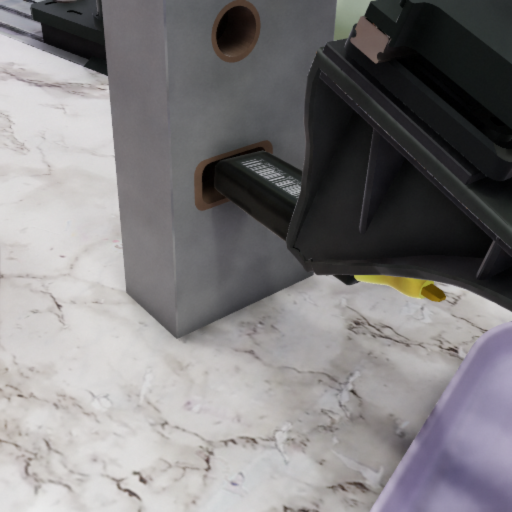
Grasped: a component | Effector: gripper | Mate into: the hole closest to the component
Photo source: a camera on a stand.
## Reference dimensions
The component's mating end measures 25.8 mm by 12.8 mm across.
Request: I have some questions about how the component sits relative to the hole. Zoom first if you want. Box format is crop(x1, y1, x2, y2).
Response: crop(150, 110, 300, 260)
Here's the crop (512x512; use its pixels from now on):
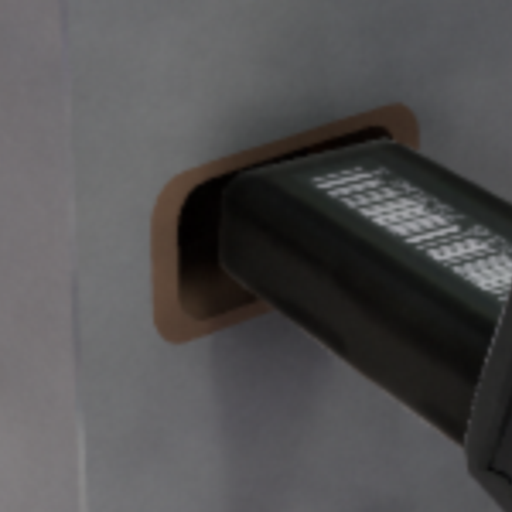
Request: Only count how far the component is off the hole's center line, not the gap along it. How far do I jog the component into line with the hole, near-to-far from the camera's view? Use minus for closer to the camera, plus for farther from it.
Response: +2 mm
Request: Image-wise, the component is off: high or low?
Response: High
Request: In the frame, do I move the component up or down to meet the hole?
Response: down
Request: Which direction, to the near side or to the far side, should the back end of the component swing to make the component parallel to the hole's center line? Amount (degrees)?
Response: Far side, 1.0°
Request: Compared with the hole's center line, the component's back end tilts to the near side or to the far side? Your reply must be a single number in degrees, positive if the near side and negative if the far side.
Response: 1.0
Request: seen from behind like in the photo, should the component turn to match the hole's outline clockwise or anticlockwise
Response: anticlockwise
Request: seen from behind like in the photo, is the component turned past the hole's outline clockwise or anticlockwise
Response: clockwise
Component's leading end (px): x=302, y=199
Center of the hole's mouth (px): x=289, y=222
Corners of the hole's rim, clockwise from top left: x=177, y=189, x=396, y=117, x=391, y=252, x=179, y=329
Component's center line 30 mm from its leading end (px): x=476, y=311
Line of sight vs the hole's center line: 45.7°
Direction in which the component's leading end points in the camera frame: [-0.61, -0.46, 0.65]
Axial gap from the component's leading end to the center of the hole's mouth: 2 mm
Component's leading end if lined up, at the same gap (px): x=298, y=227
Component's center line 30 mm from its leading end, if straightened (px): x=481, y=308
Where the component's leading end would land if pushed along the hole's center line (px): x=293, y=194
